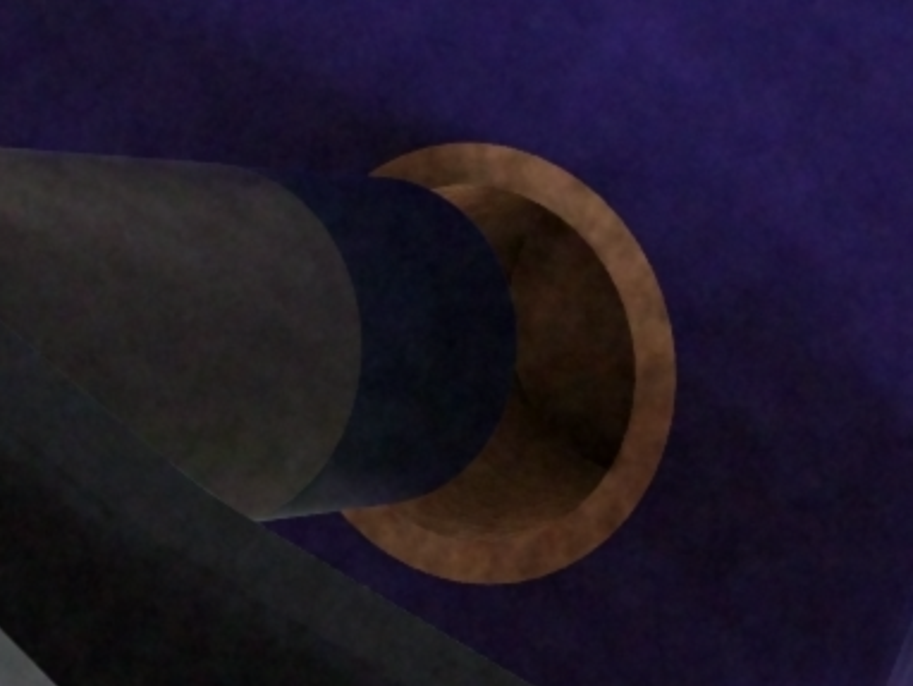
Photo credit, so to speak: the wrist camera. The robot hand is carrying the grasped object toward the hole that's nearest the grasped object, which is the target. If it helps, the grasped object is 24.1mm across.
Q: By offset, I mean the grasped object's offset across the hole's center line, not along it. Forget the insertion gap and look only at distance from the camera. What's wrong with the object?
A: Too close to the camera.

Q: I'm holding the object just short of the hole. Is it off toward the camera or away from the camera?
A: It's off toward the camera.

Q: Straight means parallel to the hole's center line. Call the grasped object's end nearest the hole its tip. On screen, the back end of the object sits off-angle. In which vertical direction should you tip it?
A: Down

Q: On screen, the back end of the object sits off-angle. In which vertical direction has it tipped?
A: Up

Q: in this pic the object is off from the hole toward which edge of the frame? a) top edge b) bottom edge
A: a

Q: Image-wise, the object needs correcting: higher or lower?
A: Lower
